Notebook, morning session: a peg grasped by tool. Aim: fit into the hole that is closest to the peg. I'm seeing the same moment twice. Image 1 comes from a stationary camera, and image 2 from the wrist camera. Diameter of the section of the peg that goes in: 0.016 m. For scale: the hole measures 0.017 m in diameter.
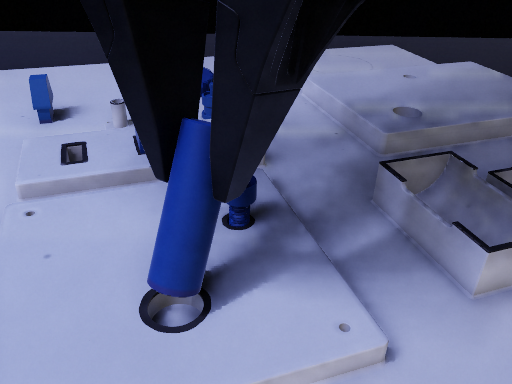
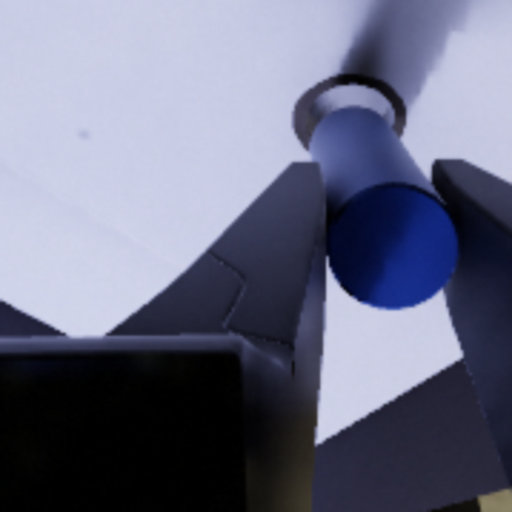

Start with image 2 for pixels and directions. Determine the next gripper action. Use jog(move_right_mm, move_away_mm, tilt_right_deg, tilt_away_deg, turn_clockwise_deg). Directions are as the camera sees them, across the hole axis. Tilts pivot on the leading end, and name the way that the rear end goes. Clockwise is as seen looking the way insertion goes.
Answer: jog(0.0, -0.2, -4, 24, 0)
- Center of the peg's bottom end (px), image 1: [173, 286]
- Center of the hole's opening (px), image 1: [175, 305]
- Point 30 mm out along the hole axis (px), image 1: [168, 225]
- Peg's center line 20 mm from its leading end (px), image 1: [188, 222]
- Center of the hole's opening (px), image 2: [350, 121]
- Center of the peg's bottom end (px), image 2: [353, 148]
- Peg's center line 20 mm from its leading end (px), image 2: [364, 178]
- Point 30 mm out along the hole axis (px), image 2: [362, 233]
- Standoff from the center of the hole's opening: 8 mm
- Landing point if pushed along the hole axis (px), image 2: [350, 122]
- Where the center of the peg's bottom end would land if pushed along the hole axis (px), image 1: [175, 305]
